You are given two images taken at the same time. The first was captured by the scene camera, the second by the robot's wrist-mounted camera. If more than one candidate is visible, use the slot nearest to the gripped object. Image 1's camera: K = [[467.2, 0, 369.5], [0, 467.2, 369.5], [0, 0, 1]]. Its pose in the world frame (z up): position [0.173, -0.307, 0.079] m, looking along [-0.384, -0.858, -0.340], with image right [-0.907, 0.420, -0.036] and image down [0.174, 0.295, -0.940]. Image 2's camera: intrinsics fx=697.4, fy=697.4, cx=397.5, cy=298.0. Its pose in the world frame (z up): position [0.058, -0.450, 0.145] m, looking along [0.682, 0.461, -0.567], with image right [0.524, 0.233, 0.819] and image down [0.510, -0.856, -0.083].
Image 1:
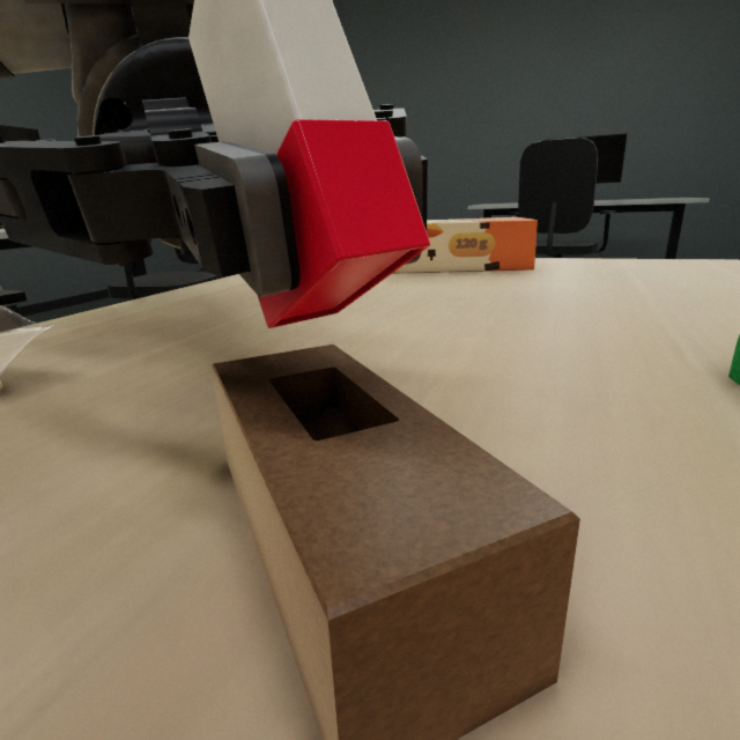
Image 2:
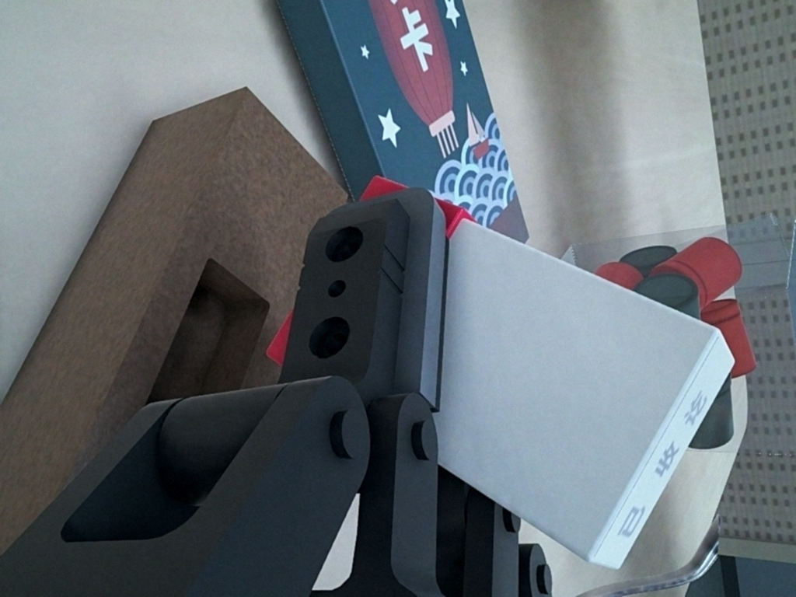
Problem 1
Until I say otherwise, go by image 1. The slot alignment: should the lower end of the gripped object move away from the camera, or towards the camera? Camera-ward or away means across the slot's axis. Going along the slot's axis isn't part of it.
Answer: Away

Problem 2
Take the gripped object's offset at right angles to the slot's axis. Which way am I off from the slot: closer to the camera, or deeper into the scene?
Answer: Closer to the camera.

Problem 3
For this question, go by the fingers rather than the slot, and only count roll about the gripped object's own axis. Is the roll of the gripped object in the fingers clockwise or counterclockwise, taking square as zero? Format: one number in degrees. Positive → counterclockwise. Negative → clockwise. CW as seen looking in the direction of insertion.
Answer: 9

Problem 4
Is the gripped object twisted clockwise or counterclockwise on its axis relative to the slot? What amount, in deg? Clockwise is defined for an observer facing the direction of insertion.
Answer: Counterclockwise, 8 degrees

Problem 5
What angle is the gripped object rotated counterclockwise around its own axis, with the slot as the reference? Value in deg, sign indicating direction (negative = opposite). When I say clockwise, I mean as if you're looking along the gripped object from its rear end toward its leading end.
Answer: 8

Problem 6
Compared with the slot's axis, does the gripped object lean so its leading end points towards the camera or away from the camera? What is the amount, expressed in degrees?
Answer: Towards, 23 degrees

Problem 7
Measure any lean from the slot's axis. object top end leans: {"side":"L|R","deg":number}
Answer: {"side":"L","deg":14}

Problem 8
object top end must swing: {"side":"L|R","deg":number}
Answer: {"side":"R","deg":14}
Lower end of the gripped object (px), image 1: [338, 292]
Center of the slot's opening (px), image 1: [326, 397]
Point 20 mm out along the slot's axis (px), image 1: [320, 316]
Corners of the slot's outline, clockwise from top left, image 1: [267, 378], [334, 366], [400, 420], [314, 441]
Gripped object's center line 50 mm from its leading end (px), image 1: [257, 46]
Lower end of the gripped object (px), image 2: [348, 282]
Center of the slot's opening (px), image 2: [207, 366]
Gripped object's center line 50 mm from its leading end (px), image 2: [569, 401]
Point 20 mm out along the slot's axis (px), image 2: [280, 362]
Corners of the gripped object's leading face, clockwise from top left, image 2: [374, 173], [422, 218], [323, 382], [263, 353]
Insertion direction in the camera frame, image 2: [-0.82, 0.08, 0.57]
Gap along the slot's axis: 28.3 mm
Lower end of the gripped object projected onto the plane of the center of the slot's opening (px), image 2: [244, 294]
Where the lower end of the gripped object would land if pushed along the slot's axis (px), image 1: [346, 428]

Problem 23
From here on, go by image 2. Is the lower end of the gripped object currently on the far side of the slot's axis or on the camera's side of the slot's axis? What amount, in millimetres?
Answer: Far side, 11.2 mm

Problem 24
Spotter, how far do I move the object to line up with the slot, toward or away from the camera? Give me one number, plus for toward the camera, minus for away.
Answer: +11.2 mm
